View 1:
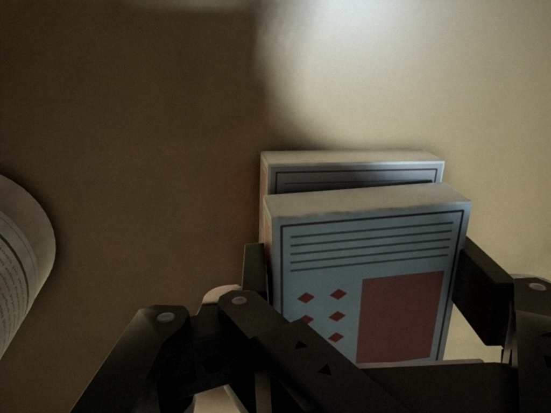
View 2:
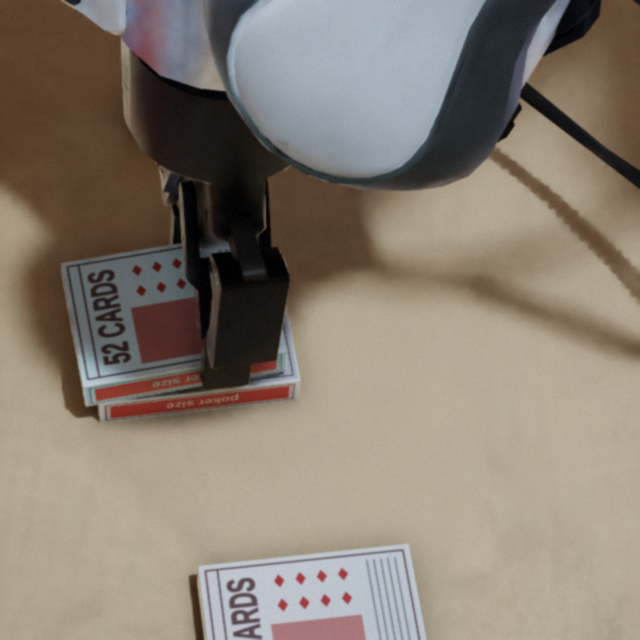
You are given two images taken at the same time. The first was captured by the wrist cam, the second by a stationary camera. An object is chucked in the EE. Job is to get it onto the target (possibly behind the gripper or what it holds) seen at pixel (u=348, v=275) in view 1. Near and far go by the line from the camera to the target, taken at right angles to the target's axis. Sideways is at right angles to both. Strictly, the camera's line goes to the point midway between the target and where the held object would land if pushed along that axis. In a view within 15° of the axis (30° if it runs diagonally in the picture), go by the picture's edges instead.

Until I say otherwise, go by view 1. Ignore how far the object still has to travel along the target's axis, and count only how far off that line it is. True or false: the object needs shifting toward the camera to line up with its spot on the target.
True
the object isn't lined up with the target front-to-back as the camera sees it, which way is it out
back, away from the camera
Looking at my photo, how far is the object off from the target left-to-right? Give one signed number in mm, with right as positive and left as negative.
-4.1 mm
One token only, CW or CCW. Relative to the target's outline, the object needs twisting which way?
CW
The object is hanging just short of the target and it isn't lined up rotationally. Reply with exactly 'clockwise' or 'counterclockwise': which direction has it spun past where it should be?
counterclockwise
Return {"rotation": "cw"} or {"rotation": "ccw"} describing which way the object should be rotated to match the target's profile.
{"rotation": "cw"}
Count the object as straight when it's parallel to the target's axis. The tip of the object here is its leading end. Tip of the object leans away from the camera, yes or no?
No
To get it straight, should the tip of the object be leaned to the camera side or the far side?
Lean it 2° to the far side.
